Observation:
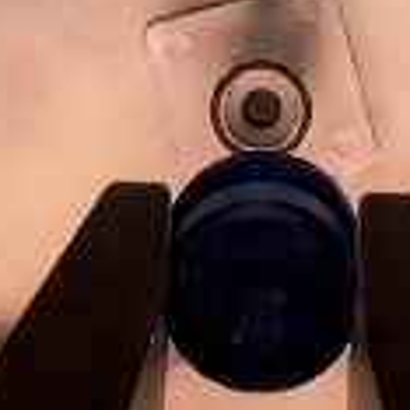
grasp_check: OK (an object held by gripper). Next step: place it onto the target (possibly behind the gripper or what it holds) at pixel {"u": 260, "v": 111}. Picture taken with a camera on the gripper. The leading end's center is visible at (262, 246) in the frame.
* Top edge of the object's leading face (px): (262, 148)
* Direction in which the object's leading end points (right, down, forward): [0.01, -0.24, 0.97]
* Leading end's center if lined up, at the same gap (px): (260, 139)
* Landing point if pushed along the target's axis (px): (262, 205)
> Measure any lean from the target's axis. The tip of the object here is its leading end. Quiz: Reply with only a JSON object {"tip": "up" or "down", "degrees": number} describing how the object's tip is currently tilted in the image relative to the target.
{"tip": "up", "degrees": 3.9}
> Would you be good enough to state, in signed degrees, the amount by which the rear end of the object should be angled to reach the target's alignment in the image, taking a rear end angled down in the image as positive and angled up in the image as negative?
-3.9°
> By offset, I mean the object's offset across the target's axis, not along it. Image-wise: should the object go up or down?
Up
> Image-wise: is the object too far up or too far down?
Too far down
